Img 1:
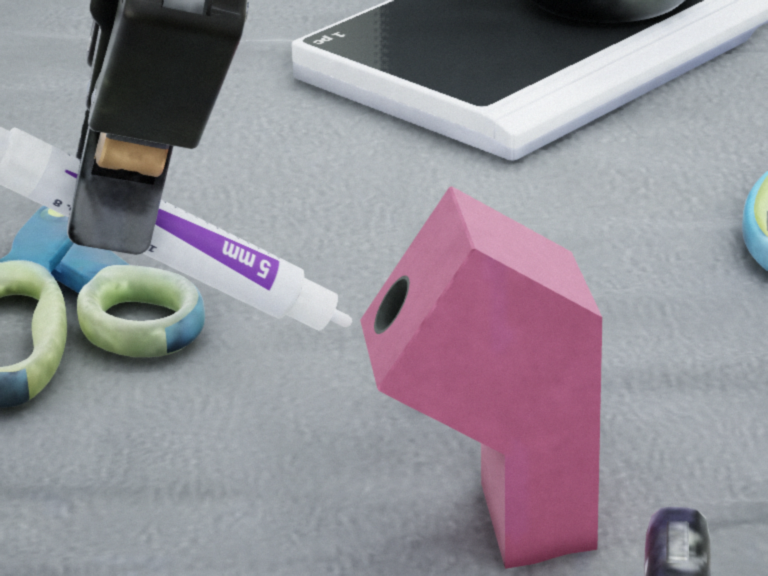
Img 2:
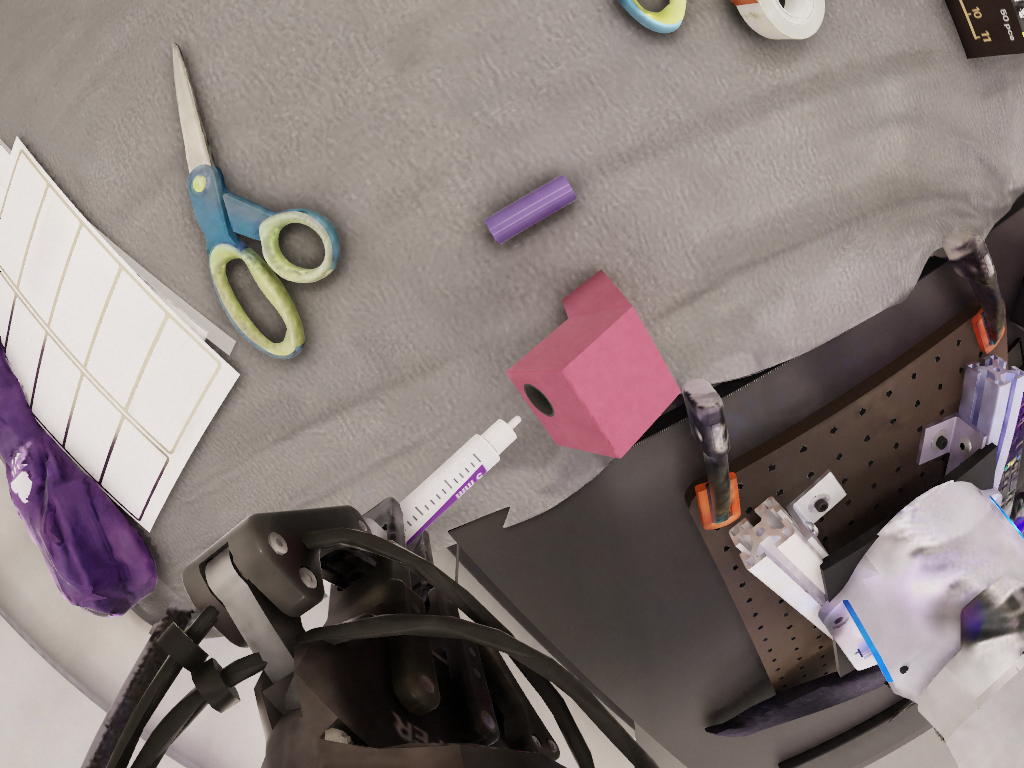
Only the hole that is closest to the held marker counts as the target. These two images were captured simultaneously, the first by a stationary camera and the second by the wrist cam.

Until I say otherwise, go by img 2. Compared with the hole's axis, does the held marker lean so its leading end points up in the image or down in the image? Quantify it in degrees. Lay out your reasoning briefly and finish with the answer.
Leading end at (520, 416)
50 mm back along its center line: (435, 495)
If it were straight, that would be at (434, 493)
The difference has a component of 2.0 px down in the image
At about 2.42 px/mm, that's 2.0 / 2.42 = 0.8 mm
Its rear end leans asin(0.8 / 50) = 1° that way, so its leading end points up in the image
Final answer: 1 deg up
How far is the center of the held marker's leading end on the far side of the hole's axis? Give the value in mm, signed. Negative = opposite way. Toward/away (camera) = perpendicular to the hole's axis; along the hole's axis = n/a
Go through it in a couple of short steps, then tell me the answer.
Img 2: leading end at (520, 416), hole at (538, 400)
Img 1: leading end at (351, 323), hole at (391, 304)
Let g be the gap along the axis, d the offset away from img 2's camera, and s the offset downward in img 2
s ≈ -0.1 mm
In img 2 it looks 10.9 mm out along the axis: 0.94 g + 0.35 d = 10.9
In img 1 it looks 9.8 mm across the axis (down is positive): 1.0 d - 0.03 s = 9.8
Solving: g = 7.9 mm, d = 9.8 mm
Final answer: 9.8
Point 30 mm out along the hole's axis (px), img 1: (299, 256)
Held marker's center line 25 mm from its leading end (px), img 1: (273, 285)
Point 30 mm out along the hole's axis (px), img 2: (487, 446)
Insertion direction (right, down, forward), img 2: [0.71, -0.62, 0.33]
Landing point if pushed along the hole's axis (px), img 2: (532, 405)
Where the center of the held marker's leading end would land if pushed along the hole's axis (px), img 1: (375, 336)
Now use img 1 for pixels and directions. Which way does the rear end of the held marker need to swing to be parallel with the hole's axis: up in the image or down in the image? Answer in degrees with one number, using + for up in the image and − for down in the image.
1
